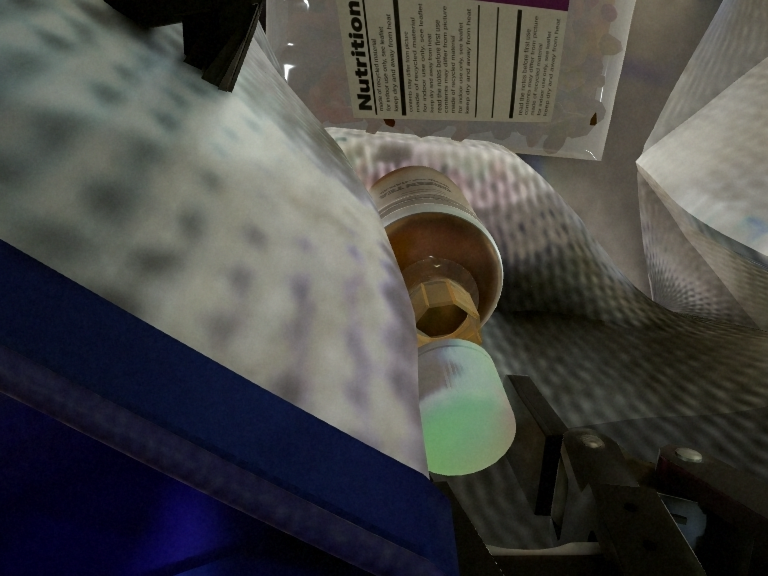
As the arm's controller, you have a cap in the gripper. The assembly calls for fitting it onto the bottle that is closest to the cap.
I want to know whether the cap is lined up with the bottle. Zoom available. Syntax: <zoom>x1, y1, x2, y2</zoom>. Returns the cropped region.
<zoom>350, 260, 560, 470</zoom>
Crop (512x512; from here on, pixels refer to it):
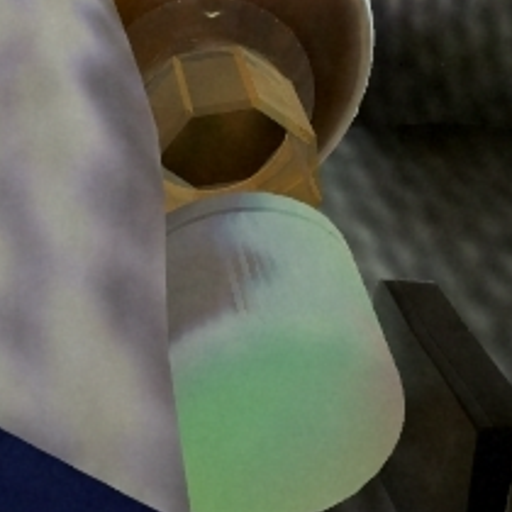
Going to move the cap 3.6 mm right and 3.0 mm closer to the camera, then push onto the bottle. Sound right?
Not yet. Tilt the cap's back end 11.7 deg closer to the camera, pivoting on its leading end. Then make that move, and push it straight on.
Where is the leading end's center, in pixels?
[231, 290]
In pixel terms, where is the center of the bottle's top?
[232, 183]
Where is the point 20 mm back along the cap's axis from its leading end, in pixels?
[255, 409]
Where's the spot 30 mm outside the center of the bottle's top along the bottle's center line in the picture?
[261, 290]
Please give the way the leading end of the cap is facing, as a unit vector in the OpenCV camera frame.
[-0.04, -0.53, 0.85]
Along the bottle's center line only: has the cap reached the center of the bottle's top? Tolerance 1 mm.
no
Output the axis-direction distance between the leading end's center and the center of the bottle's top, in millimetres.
23.2 mm
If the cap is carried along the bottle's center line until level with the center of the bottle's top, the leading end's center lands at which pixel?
[212, 208]
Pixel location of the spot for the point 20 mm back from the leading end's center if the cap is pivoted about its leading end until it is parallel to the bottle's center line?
[252, 380]
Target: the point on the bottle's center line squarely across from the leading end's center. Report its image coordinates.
[254, 263]
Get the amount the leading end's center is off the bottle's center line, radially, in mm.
4.6 mm
